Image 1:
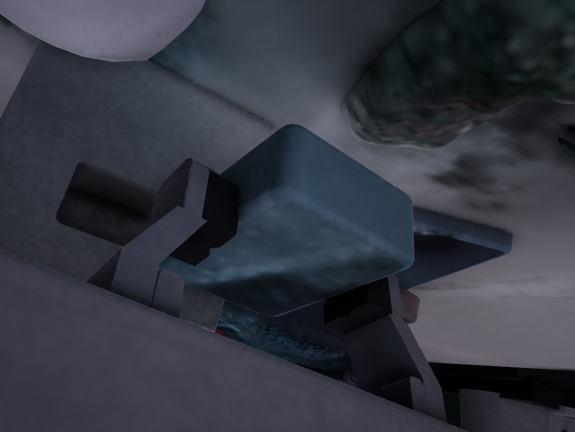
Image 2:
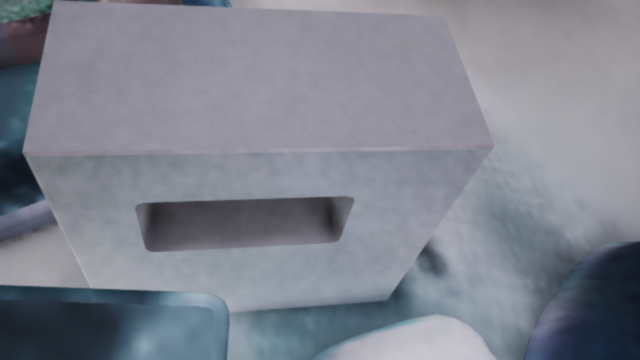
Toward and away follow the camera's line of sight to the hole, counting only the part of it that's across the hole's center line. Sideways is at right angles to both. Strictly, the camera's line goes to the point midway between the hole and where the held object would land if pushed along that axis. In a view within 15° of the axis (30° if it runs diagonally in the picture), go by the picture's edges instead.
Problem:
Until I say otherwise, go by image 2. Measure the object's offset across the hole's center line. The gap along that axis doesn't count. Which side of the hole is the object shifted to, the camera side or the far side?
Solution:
The camera side, 10.2 mm.
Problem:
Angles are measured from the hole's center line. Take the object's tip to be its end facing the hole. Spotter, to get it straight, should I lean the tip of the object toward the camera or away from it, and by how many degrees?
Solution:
Away from the camera, 15°
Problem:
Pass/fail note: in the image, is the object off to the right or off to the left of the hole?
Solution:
Off to the left
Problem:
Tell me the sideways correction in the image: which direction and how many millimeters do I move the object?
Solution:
Right, 28.2 mm
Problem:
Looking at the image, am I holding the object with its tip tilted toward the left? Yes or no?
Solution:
No
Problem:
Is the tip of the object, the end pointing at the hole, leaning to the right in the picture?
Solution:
Yes
